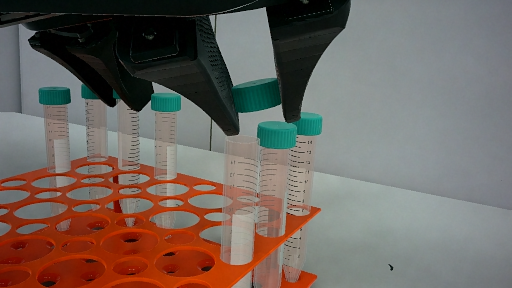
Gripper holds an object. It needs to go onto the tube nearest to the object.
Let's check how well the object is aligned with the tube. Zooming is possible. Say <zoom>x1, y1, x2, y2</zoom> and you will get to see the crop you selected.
<zoom>210, 40, 330, 160</zoom>
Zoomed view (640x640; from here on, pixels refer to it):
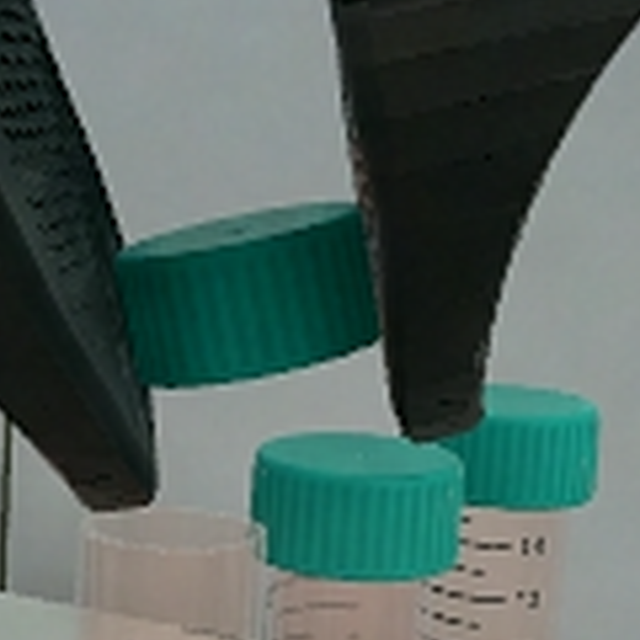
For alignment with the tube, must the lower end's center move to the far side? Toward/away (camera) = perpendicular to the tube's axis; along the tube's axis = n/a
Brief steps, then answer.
Lower end at (264, 354), tube at (173, 527)
Gap along the axis ≈ 17.8 mm
Pushed straight on, it lands at (253, 564)
Its miss has a component of 34.1 px to the near side
Scale that way ≈ 2.87 px/mm
Offset = 34.1 / 2.87 = 11.9 mm
=> yes
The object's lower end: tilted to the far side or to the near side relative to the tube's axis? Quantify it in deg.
0 degrees
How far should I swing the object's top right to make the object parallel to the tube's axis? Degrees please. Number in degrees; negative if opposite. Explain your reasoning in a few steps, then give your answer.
Lower end at (264, 354)
10 mm back along its center line: (239, 235)
If it were straight, that would be at (270, 232)
The difference has a component of 30.3 px left
At about 12.34 px/mm, that's 30.3 / 12.34 = 2.5 mm
Its top leans asin(2.5 / 10) = 14° that way, so its lower end points right
=> 14
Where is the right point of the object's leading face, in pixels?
(393, 328)
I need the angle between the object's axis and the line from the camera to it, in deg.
81 degrees
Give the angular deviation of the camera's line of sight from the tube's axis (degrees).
76 degrees
